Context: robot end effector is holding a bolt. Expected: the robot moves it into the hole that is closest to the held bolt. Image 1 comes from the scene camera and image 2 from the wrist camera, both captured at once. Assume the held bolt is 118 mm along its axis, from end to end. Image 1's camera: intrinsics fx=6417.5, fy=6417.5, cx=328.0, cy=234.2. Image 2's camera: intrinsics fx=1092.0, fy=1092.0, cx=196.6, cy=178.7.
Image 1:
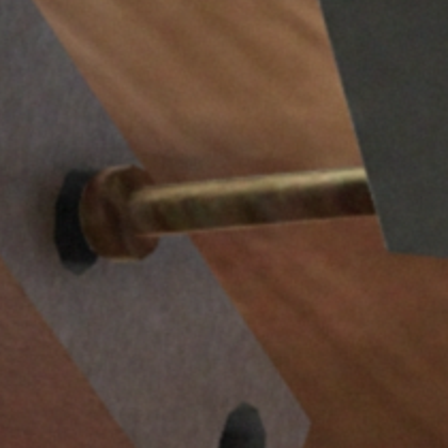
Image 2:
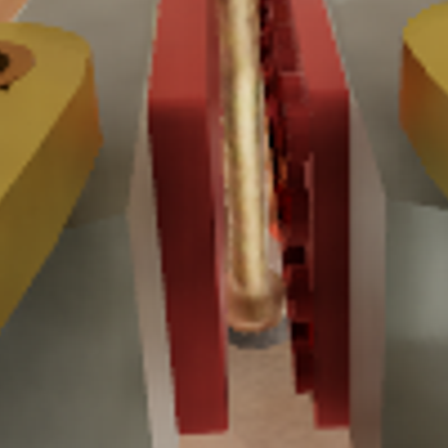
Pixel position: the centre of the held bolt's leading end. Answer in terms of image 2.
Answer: x=252, y=312
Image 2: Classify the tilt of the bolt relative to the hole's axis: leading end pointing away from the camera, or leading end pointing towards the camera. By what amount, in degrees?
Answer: Away, 10.2 degrees
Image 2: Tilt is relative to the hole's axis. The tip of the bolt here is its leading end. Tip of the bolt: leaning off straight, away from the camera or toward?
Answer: Away
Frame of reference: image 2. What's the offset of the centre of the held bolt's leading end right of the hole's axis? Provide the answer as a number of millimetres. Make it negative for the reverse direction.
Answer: -0.4
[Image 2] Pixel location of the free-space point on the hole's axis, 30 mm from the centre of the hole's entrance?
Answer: x=243, y=106
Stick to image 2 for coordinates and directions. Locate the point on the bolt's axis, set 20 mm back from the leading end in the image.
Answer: x=246, y=188
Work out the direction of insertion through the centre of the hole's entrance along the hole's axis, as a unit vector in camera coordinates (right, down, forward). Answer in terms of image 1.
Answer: [-0.90, -0.07, 0.44]
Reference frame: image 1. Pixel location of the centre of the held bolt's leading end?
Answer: x=100, y=215
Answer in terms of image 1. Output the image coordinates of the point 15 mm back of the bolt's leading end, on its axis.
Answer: x=237, y=203
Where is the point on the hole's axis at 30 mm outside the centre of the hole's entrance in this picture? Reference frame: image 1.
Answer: x=374, y=241
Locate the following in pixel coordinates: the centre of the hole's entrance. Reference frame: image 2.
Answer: x=256, y=323
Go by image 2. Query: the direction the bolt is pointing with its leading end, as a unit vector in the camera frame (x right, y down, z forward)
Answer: [0.07, 0.77, 0.63]
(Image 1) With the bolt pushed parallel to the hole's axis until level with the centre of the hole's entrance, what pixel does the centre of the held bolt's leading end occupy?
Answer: x=82, y=214
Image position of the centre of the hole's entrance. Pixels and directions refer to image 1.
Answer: x=80, y=219
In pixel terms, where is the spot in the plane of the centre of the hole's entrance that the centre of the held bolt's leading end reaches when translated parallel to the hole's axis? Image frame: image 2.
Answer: x=253, y=325
